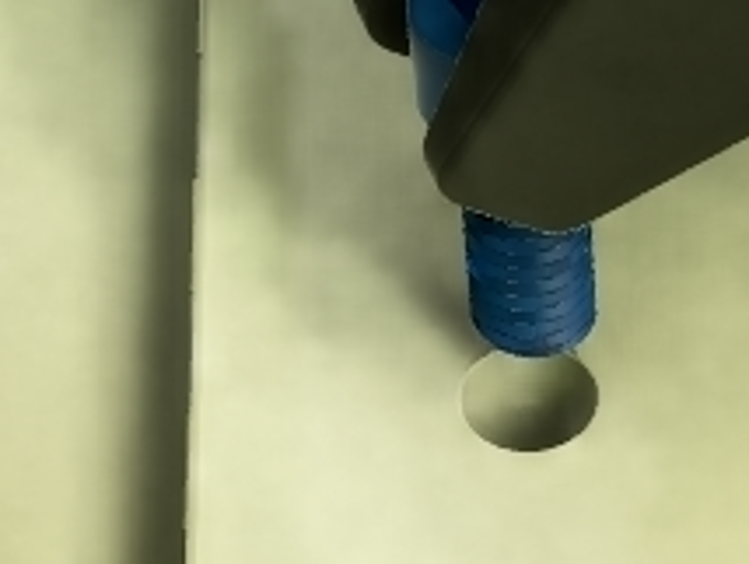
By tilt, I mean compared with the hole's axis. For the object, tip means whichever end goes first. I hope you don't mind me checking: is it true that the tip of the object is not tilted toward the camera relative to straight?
No

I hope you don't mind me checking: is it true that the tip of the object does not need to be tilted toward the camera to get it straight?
Yes

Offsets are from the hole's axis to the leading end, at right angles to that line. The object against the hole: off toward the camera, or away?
away

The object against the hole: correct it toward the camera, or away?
toward the camera

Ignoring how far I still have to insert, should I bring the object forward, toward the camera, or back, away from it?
I should bring it forward.
